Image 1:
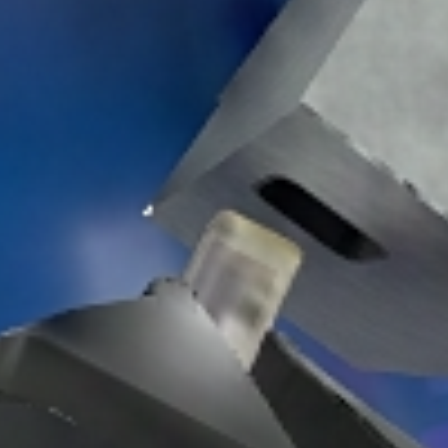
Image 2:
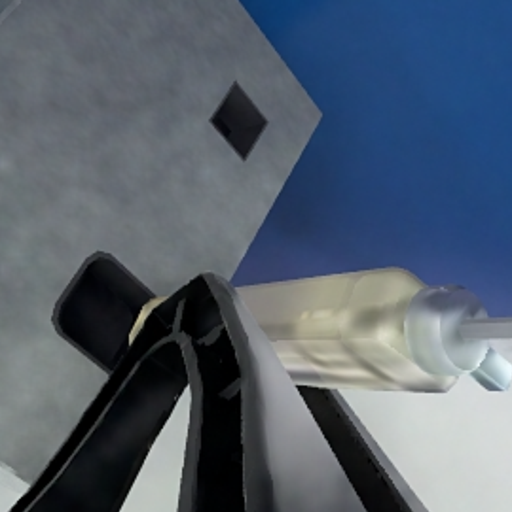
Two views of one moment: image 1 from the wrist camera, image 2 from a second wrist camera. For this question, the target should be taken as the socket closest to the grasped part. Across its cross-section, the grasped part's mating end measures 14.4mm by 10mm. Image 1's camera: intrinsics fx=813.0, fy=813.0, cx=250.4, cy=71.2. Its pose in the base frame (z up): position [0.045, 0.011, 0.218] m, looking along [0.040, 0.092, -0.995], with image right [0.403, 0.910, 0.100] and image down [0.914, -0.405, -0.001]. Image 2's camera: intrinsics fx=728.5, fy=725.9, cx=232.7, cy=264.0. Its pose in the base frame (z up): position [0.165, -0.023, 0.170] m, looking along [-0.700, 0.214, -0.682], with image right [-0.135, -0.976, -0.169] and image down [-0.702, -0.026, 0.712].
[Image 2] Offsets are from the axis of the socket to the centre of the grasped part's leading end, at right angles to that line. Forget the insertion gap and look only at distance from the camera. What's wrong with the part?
Too far from the camera.
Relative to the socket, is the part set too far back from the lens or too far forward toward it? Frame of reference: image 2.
Too far back from the lens, 5.9 mm.
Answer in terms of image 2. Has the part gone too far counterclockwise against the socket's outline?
Yes
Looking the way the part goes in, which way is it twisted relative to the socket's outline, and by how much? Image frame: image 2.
Counterclockwise, 7°
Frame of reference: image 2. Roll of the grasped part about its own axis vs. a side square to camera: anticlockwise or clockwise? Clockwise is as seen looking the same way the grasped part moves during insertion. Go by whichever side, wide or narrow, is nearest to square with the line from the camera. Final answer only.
Clockwise
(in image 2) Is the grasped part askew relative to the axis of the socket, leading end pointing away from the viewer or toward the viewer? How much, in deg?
6° away
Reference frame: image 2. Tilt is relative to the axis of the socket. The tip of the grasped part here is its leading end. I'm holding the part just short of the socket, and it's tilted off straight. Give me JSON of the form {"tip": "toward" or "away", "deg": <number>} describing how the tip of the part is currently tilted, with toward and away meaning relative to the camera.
{"tip": "away", "deg": 6}
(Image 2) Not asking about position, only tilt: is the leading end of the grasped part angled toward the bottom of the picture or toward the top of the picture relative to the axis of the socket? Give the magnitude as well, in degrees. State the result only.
3° down
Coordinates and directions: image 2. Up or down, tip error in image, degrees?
Down 3°
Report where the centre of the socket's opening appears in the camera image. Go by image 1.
[317, 220]
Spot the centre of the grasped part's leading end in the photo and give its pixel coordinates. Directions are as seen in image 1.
[259, 229]
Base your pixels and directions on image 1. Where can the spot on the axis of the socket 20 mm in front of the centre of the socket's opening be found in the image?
[248, 337]
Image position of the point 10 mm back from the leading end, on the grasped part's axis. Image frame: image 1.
[230, 291]
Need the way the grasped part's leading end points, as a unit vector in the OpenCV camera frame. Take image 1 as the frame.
[0.42, -0.81, 0.42]
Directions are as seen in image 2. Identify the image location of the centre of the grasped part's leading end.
[165, 340]
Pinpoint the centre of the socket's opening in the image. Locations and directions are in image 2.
[115, 318]
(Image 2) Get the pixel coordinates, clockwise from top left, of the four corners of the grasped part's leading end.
[144, 295], [206, 335], [185, 384], [120, 346]
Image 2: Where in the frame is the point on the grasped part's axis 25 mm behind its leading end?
[257, 337]
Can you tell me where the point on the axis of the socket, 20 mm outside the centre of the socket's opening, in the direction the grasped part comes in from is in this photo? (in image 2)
[189, 321]
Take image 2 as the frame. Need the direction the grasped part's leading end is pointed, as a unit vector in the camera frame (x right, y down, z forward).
[-0.59, 0.10, 0.80]
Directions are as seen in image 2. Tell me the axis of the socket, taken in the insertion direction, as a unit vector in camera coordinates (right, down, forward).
[-0.67, 0.04, 0.74]
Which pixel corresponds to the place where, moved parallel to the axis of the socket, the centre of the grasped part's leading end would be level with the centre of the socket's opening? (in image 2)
[143, 339]
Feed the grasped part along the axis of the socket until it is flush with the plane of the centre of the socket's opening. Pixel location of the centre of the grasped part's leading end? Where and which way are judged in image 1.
[280, 195]
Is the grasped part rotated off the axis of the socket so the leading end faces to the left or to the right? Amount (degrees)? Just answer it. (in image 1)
7° left
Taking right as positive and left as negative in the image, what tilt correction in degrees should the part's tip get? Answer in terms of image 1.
7°
